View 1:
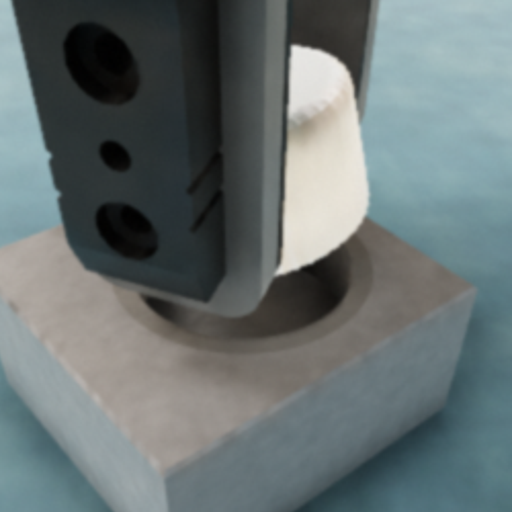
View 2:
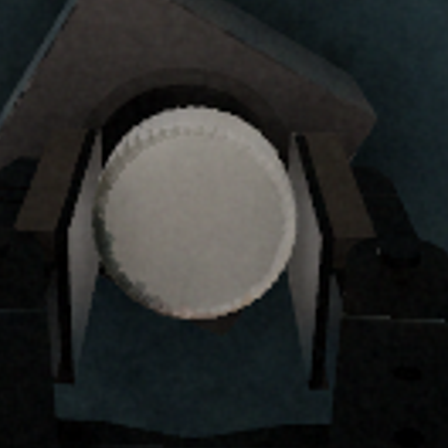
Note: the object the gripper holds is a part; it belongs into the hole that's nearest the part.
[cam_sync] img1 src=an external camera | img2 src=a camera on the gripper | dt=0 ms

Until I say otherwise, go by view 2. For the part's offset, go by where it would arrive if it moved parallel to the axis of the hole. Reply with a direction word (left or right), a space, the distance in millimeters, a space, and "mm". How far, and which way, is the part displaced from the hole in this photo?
right 1.4 mm
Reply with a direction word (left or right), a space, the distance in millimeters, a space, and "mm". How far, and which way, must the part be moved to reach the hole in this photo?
left 1.4 mm
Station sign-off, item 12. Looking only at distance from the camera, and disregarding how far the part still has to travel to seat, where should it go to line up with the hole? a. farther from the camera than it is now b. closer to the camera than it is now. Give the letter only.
b
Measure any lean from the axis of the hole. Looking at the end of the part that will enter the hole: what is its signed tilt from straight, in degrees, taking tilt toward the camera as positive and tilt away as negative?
-13°
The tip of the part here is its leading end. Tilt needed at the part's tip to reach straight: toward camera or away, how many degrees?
Toward, 13°
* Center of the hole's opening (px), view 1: (243, 263)
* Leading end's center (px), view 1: (257, 215)
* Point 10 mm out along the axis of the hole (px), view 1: (242, 201)
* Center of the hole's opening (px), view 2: (183, 173)
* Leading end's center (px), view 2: (194, 200)
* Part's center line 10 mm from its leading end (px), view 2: (194, 213)
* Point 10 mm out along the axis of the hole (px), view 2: (184, 199)
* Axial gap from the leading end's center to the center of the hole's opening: 7.2 mm
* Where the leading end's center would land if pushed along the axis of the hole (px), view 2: (192, 182)
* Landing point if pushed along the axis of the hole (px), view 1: (257, 260)
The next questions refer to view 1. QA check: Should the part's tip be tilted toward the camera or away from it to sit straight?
The tip should be tilted 3° away from the camera.
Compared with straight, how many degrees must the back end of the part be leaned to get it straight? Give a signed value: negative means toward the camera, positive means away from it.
-3°
